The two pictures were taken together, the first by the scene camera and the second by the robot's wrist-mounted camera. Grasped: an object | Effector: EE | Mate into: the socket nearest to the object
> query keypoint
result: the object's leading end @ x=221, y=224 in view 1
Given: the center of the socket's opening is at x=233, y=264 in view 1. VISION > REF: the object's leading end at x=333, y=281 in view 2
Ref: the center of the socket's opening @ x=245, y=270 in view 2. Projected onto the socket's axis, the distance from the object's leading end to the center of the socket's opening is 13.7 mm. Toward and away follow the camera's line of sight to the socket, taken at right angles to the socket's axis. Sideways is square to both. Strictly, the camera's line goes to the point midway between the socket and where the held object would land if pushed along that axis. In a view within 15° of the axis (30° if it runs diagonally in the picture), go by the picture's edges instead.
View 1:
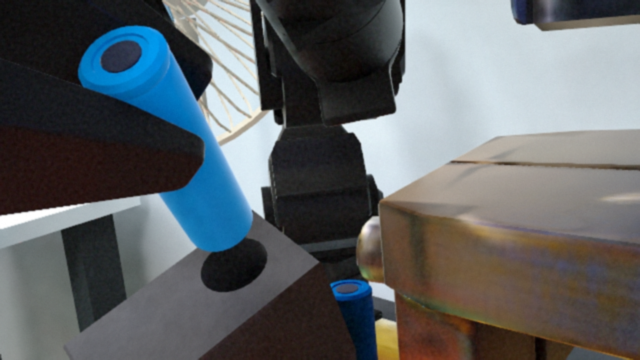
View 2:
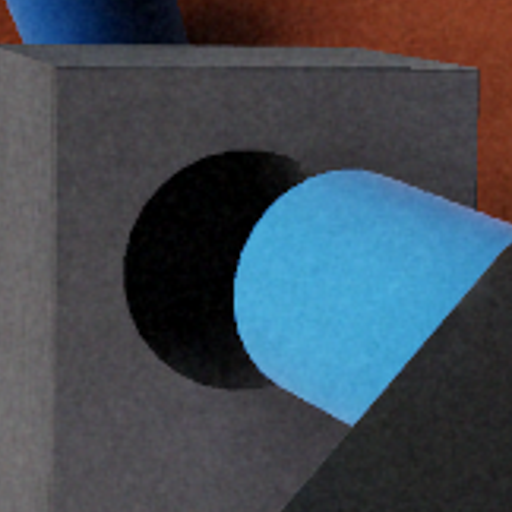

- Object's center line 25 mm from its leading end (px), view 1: x=179, y=153
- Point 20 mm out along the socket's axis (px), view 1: x=200, y=200
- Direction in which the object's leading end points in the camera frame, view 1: [0.19, 0.56, 0.81]
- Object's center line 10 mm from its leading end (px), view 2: x=414, y=319
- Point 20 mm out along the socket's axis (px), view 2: x=320, y=312
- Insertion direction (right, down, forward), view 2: [-0.36, -0.08, 0.93]
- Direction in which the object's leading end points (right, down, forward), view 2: [-0.56, -0.18, 0.81]
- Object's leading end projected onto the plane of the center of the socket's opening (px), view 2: x=280, y=254
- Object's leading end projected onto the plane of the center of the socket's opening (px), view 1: x=242, y=266
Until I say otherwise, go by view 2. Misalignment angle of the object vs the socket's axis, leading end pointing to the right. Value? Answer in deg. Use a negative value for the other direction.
-13
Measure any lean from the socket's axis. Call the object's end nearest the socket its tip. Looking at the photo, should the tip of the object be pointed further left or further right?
It should be pointed further right.
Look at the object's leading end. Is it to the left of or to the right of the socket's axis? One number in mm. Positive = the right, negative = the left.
+2.4
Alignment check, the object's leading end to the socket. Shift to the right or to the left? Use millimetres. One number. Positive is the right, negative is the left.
-2.4
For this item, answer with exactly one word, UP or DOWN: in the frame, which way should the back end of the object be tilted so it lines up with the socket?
UP
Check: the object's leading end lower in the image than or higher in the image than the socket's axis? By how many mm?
Higher, 0.9 mm
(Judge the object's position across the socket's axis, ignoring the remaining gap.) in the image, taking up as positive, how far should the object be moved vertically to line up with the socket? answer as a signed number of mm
-0.9 mm
